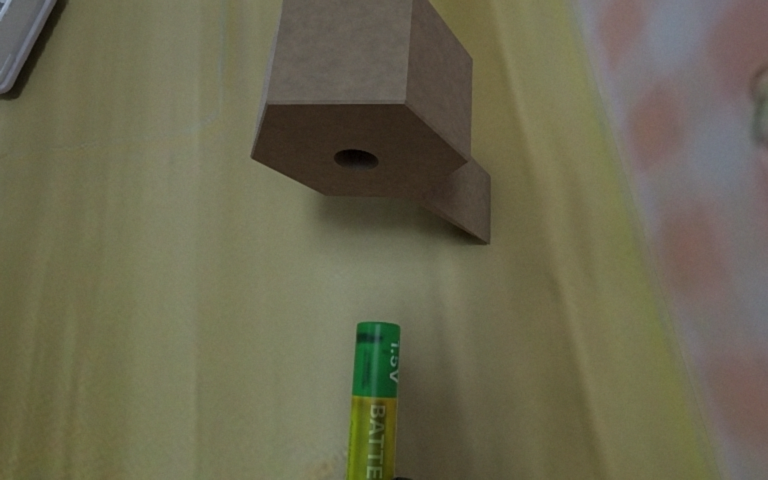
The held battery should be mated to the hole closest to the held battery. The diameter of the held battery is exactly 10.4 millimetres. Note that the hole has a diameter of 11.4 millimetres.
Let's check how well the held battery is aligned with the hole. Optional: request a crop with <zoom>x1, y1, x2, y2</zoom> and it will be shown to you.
<zoom>100, 10, 570, 480</zoom>
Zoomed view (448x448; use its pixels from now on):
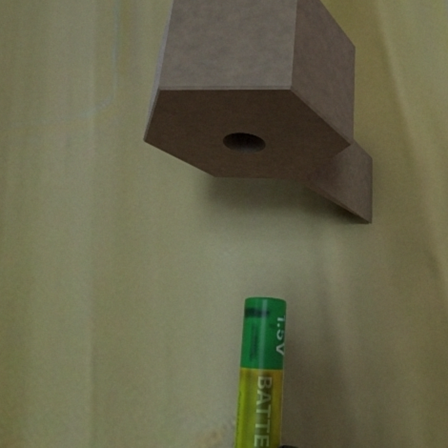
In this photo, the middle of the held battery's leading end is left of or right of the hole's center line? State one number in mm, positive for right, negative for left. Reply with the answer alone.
9.0
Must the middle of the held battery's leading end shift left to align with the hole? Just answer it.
Yes
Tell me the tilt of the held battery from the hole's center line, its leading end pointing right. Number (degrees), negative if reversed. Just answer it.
-1
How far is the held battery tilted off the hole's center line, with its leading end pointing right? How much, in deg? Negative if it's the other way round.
-1
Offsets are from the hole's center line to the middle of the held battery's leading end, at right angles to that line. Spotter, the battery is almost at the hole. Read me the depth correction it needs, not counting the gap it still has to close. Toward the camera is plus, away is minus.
+4.2 mm
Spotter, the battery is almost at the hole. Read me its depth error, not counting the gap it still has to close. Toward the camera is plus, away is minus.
-4.2 mm
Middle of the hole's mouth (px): (244, 143)
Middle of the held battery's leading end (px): (265, 299)
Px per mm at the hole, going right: 3.8
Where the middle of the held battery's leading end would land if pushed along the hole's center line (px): (277, 153)
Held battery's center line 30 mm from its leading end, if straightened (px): (255, 433)
